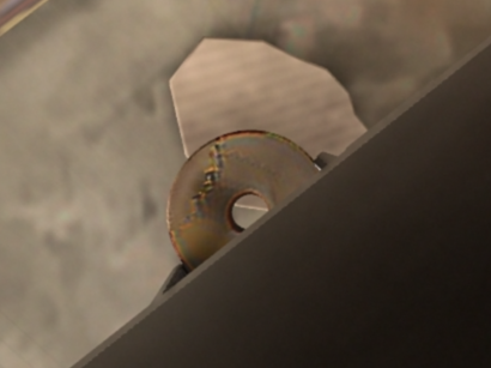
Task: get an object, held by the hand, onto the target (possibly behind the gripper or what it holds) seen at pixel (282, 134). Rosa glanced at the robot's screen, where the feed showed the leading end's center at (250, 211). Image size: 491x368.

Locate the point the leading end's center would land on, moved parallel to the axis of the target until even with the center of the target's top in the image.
(238, 185)
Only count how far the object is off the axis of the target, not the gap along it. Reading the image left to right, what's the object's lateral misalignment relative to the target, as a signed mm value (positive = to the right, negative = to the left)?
-24.0 mm
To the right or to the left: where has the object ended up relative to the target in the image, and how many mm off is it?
To the left, 24.0 mm
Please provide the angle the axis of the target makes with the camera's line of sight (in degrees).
17 degrees
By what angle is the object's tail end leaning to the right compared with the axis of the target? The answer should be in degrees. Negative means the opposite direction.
-7
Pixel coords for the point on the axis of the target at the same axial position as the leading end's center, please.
(302, 148)
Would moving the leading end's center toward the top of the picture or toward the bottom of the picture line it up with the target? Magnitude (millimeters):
Up, 26.2 mm
